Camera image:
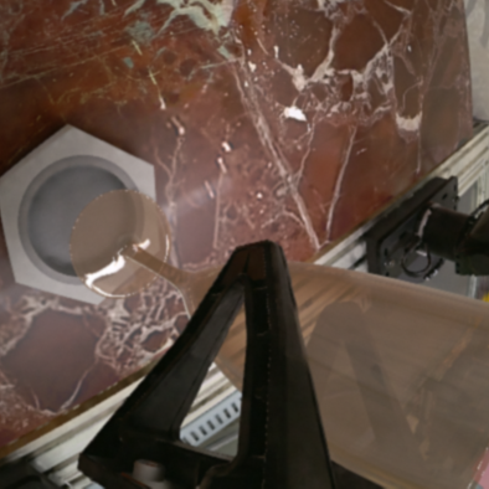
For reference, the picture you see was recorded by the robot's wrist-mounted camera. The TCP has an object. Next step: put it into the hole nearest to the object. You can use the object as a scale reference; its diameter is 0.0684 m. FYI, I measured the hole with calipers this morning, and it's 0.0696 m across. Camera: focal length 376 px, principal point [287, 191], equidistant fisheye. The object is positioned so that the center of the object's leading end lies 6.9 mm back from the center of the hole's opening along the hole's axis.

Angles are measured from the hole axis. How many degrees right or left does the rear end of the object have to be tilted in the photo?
6.0° left.

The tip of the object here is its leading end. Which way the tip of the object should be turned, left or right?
It should be turned to the right.

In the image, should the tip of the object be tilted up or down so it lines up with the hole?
up

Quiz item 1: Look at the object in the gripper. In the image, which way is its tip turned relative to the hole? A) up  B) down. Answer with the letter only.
B

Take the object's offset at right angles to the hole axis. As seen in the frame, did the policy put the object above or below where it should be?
Below

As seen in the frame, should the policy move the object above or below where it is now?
Above
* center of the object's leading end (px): [122, 245]
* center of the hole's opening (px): [83, 223]
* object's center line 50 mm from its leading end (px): [158, 266]
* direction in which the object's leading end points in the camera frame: [-0.72, -0.10, 0.69]
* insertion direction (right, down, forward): [-0.65, -0.21, 0.73]
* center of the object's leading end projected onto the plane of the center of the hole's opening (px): [119, 241]
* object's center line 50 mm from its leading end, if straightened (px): [150, 277]
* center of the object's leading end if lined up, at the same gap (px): [85, 226]
